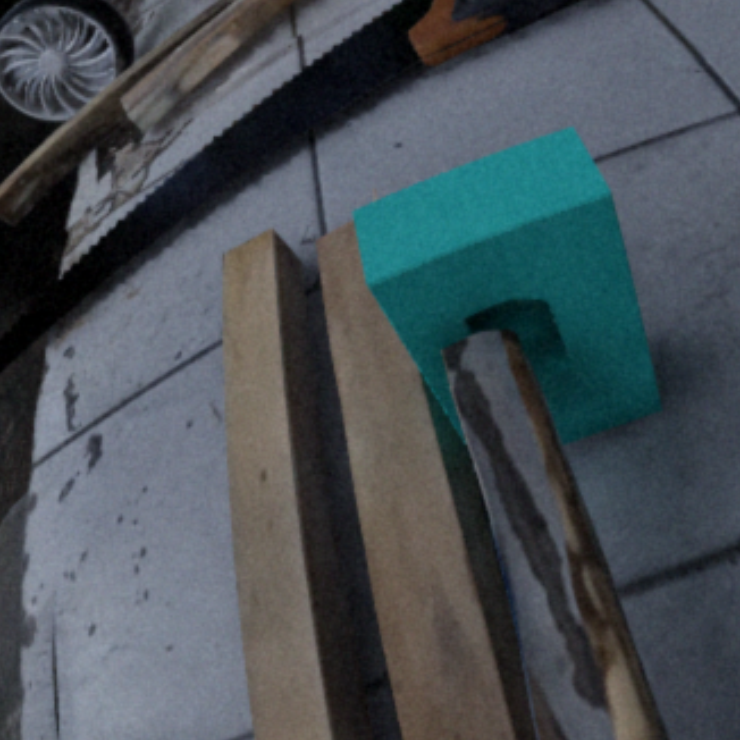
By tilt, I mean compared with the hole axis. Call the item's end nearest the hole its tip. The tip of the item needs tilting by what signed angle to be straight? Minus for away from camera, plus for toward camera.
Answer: -3°

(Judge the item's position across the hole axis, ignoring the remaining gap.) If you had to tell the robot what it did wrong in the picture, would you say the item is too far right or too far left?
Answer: I'd say it's too far left.
